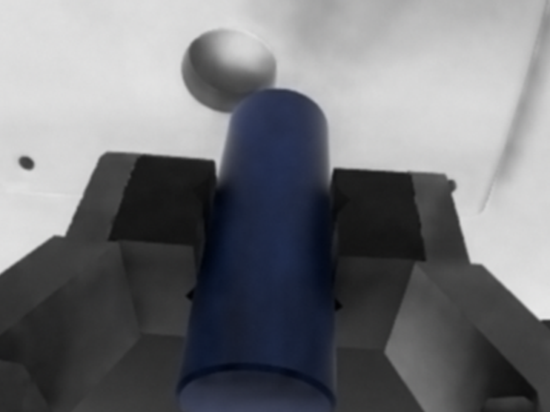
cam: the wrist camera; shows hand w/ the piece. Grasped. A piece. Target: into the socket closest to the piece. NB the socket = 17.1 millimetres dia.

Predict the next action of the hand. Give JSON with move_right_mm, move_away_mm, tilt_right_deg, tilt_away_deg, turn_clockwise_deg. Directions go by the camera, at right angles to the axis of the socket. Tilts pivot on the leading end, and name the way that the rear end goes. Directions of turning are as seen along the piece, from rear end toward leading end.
{"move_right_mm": -9.7, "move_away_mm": -2.1, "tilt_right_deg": 1, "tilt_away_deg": 0, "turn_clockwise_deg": 0}
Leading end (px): [278, 130]
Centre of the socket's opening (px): [229, 72]
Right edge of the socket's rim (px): [277, 79]
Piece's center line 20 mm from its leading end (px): [271, 214]
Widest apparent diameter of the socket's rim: 96 px
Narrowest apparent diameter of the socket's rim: 83 px
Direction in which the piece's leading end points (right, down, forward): [0.05, -0.62, 0.78]
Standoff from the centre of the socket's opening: 12.8 mm
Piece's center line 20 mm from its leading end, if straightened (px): [272, 214]
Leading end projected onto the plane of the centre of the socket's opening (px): [281, 90]
